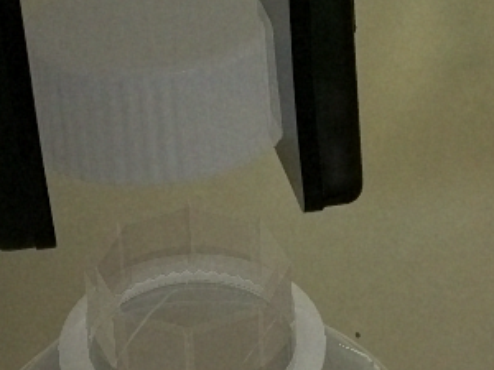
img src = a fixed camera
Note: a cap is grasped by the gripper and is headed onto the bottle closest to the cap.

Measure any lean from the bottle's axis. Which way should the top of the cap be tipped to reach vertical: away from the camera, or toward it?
toward
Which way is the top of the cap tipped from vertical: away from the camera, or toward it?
away
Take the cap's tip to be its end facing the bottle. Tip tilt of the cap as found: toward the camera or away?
As found, the tip is tilted 15° toward the camera.
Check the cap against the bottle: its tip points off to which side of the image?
Right
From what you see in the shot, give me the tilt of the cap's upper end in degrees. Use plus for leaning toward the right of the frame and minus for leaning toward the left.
-2°
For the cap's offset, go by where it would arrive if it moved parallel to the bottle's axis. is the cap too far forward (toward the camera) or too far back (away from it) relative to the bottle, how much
too far back, 5.4 mm
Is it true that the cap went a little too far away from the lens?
Yes
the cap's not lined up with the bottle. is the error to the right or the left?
to the left
